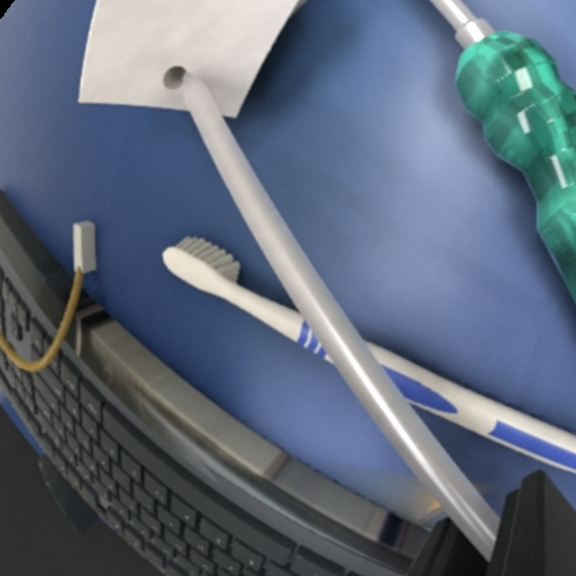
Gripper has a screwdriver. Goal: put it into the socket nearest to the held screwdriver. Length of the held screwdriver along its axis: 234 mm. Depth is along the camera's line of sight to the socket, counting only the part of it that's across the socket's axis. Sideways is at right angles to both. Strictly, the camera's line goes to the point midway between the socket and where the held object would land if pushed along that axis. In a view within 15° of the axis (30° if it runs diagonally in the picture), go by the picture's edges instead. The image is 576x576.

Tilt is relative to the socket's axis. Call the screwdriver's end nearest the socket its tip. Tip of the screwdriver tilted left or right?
Left
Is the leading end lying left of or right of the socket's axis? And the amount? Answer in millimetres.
3.0 mm right
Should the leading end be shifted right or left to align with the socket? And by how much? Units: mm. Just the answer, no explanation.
3.0 mm left
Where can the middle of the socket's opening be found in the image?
[175, 77]
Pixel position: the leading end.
[186, 75]
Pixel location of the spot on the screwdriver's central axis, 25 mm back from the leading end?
[213, 125]
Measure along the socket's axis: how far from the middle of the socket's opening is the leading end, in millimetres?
1.5 mm
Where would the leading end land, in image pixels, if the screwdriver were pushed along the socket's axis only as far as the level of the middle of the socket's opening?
[187, 72]
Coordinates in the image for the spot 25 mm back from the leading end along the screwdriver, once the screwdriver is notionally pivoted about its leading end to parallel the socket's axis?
[178, 135]
